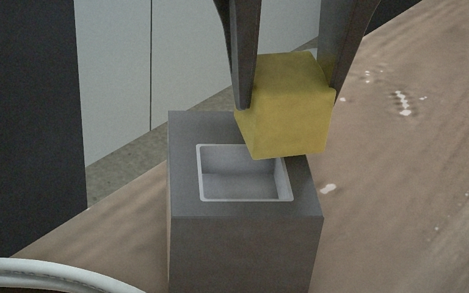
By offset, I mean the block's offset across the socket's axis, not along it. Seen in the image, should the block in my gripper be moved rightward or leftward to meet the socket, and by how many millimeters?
Leftward, 9.8 mm

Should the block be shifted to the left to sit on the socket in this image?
Yes

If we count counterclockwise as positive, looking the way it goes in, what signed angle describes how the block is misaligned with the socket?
9°

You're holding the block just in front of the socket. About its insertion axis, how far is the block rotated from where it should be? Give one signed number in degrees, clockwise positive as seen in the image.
-9°

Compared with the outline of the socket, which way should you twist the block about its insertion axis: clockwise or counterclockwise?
Twist it clockwise.

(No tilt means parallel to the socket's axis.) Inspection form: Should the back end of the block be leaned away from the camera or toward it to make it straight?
The back end should be leaned 2° away from the camera.

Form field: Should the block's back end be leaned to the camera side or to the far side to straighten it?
The back end should be leaned 2° to the far side.

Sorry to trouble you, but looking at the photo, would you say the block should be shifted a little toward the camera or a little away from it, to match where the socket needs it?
toward

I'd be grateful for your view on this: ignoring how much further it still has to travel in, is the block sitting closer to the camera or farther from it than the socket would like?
farther

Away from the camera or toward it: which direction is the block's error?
Away from the camera.
